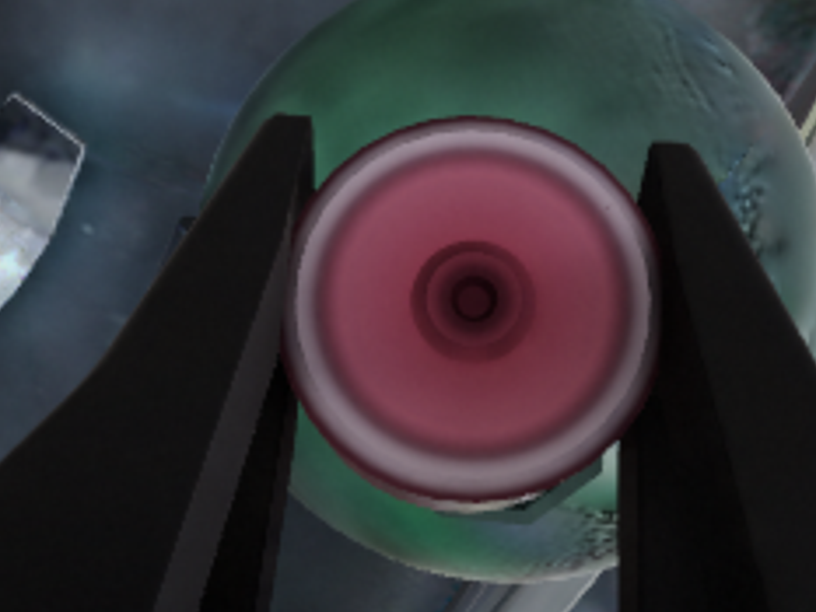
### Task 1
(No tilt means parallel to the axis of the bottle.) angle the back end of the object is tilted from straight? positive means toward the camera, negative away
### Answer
+26°
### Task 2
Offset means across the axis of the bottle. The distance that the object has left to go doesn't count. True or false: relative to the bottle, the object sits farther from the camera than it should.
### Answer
False
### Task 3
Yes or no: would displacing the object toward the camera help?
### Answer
No
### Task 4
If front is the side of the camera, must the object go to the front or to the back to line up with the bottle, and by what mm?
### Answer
To the back, 9.6 mm.
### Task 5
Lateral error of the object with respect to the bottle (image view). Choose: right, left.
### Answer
Left
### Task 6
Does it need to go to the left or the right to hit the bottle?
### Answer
right
